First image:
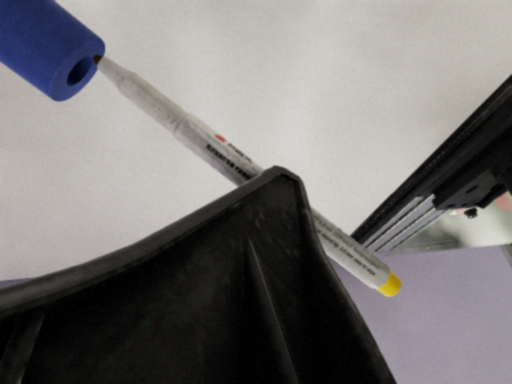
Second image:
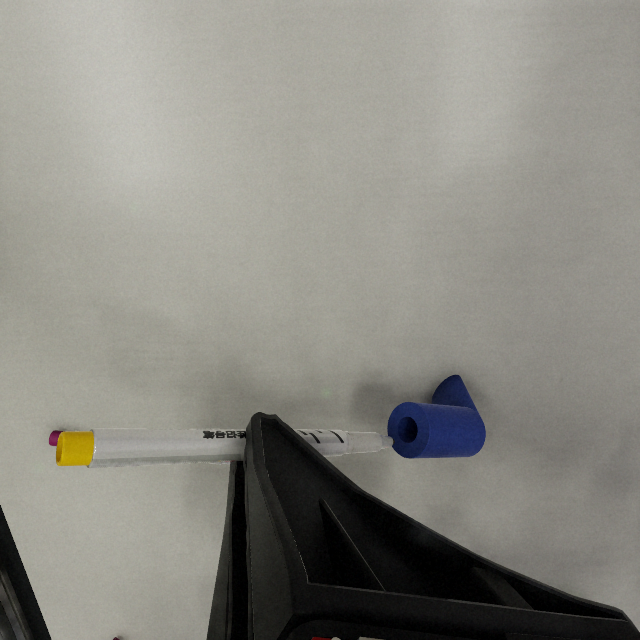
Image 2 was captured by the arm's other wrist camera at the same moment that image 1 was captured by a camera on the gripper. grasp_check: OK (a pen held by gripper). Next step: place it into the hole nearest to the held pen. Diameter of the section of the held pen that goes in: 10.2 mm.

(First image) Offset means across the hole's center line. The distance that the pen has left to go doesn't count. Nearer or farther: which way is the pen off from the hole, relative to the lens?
Nearer
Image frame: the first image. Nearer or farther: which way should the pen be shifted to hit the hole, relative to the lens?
Farther
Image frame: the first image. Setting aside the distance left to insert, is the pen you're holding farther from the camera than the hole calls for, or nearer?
Nearer
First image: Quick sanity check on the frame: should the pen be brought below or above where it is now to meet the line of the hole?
Below
